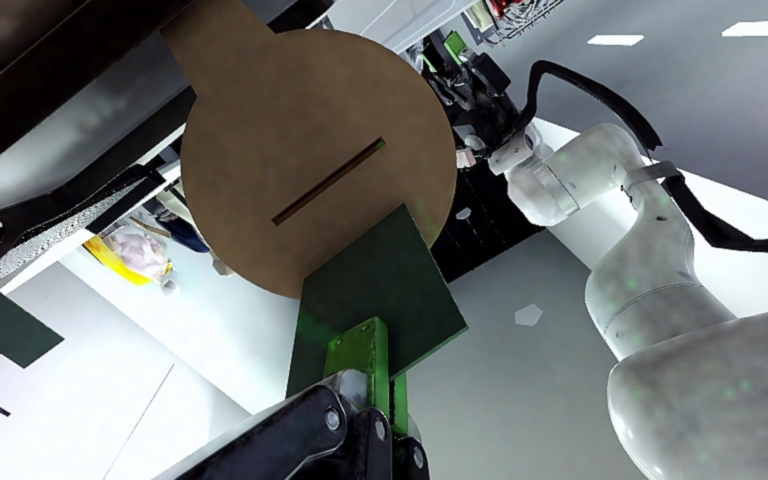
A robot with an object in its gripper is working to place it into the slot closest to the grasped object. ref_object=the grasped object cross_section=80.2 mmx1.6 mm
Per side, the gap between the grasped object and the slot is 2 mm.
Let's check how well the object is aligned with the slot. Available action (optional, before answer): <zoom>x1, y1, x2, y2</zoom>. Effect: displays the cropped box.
<zoom>150, 80, 480, 410</zoom>
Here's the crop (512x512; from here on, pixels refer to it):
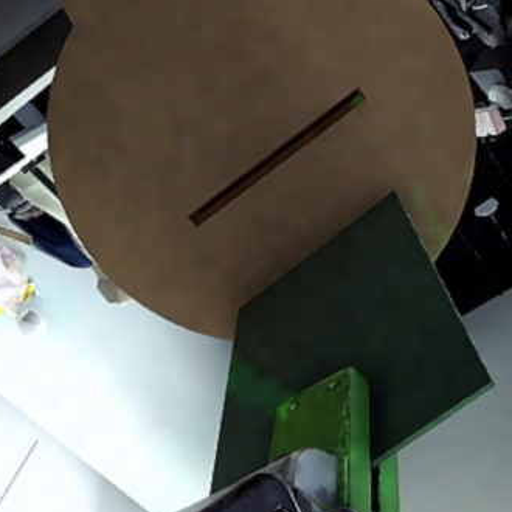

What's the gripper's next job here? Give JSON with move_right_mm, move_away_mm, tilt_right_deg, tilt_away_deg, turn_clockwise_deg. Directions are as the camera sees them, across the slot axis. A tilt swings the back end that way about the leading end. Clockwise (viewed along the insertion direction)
{"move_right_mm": -4.7, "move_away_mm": -37.9, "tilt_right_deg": 5, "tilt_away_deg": -3, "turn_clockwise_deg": 3}

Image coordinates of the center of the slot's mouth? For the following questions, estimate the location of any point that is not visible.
[276, 158]

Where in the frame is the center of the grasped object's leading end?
[315, 252]

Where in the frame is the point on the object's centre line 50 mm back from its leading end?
[321, 317]

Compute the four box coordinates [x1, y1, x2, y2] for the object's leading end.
[238, 189, 396, 311]

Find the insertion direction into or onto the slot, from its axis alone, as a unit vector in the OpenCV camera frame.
[-0.18, -0.34, 0.92]

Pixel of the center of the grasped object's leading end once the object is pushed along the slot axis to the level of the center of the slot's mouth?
[312, 242]

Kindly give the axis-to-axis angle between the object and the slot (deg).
5.7°
